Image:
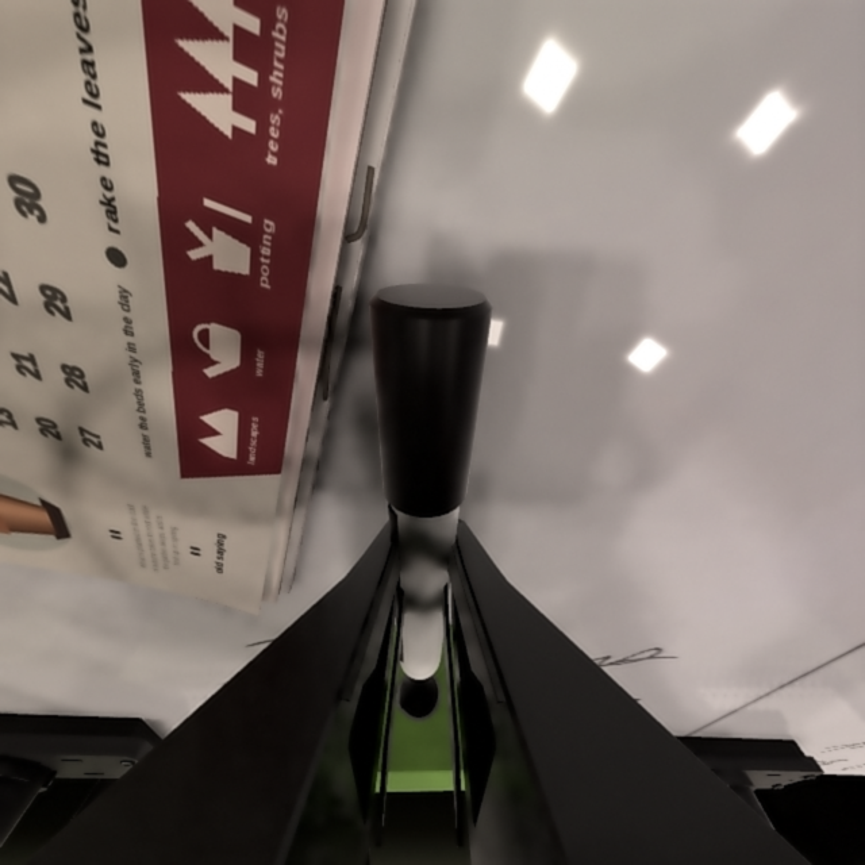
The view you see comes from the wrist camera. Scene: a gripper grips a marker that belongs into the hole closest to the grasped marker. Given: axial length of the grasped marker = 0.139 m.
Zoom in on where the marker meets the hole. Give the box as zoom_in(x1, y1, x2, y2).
zoom_in(300, 550, 490, 740)
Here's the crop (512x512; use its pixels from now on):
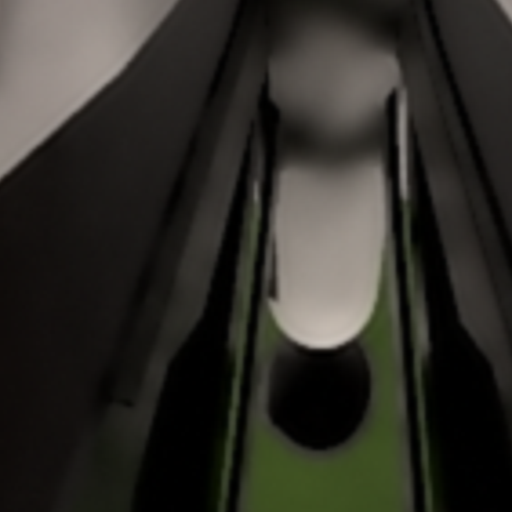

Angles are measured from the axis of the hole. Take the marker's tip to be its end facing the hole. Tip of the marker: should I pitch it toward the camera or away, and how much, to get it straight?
Toward, 2°

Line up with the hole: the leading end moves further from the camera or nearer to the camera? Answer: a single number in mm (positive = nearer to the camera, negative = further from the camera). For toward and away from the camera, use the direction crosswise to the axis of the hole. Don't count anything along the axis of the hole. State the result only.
2.4

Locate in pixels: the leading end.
(322, 285)

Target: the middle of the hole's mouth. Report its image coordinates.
(317, 384)

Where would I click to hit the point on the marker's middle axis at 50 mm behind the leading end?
(327, 112)

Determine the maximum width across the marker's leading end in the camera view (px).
128 px

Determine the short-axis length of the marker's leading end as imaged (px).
110 px

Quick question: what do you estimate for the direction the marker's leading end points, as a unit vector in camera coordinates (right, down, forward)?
[-0.04, 0.82, 0.58]

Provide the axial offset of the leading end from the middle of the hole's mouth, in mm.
31.7 mm

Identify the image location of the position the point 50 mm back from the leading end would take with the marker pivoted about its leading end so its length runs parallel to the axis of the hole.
(330, 99)

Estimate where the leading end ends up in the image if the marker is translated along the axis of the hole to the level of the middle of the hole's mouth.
(318, 367)
